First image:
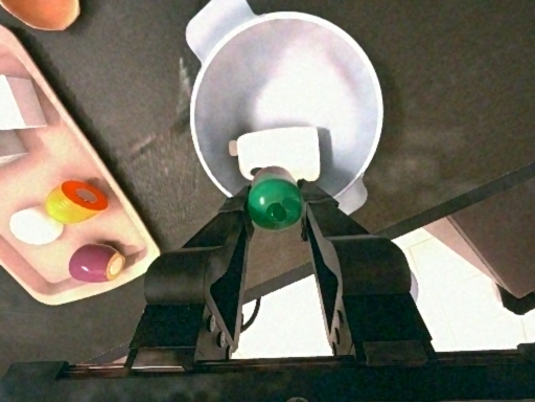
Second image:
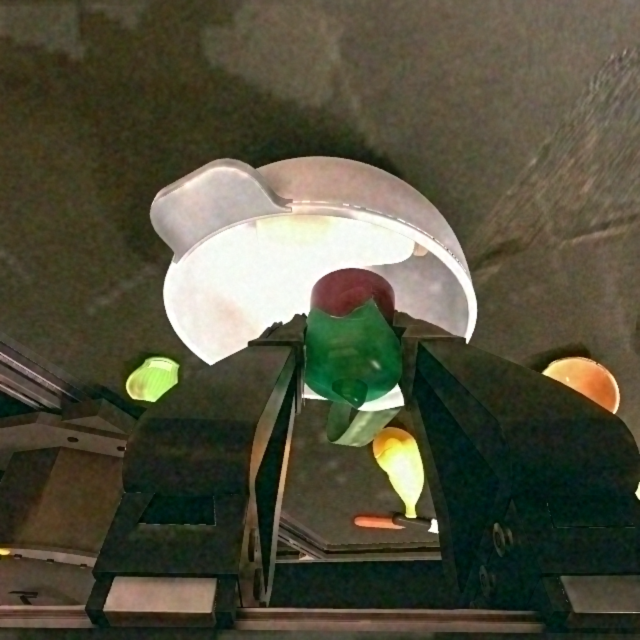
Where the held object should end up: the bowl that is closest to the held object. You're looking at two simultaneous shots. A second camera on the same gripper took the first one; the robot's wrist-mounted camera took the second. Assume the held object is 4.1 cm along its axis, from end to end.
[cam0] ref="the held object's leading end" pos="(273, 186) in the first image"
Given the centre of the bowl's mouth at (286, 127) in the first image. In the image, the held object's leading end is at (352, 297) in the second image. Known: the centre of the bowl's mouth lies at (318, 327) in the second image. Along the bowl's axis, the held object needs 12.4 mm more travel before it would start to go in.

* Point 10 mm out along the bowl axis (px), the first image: (288, 128)
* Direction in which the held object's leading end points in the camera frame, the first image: [-0.01, -0.43, 0.90]
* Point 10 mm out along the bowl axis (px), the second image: (316, 348)
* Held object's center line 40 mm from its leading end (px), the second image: (350, 403)
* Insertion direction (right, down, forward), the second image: [0.06, -0.80, 0.60]
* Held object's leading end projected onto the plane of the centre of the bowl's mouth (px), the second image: (352, 269)
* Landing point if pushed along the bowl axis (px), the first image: (272, 180)
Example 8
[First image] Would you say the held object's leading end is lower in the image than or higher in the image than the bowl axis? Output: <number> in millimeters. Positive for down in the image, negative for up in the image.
35.0
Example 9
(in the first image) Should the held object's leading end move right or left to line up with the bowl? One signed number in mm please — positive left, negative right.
-8.5
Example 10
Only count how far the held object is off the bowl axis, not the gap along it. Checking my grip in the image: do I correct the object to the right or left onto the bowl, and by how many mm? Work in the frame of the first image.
Right, 8.5 mm
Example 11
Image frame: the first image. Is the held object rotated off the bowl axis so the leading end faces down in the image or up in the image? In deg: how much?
Up, 5.2°
